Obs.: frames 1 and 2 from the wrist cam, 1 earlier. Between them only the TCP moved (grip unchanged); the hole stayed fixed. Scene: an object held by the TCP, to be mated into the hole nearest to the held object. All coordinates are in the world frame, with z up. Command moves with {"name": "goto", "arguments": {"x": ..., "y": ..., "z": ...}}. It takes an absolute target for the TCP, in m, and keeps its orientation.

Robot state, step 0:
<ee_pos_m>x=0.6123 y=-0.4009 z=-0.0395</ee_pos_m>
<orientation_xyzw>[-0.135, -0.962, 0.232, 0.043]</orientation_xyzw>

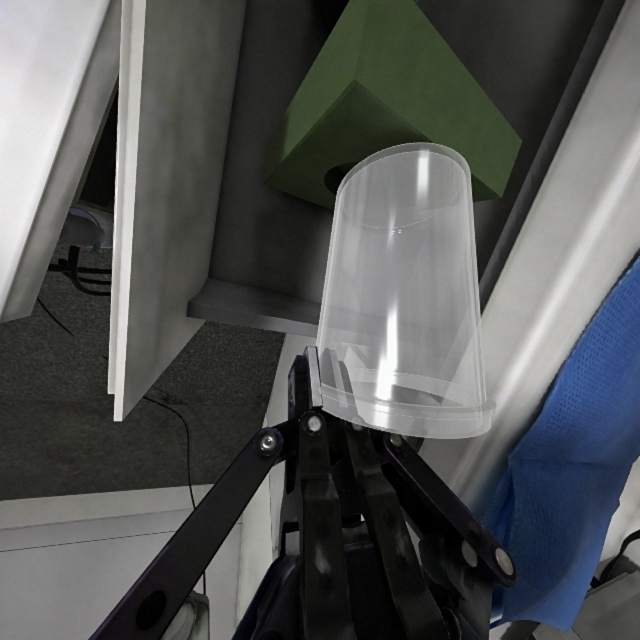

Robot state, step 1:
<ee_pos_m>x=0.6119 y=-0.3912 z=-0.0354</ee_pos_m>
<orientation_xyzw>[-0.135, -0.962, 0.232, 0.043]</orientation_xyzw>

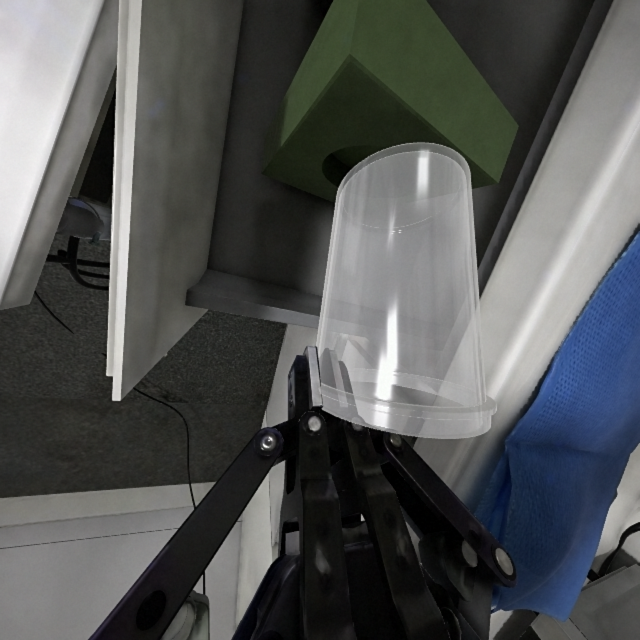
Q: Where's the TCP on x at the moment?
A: 0.6119
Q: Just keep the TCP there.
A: {"name": "goto", "arguments": {"x": 0.6119, "y": -0.3912, "z": -0.0354}}
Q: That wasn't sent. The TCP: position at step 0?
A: x=0.6123 y=-0.4009 z=-0.0395
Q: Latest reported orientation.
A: [-0.135, -0.962, 0.232, 0.043]
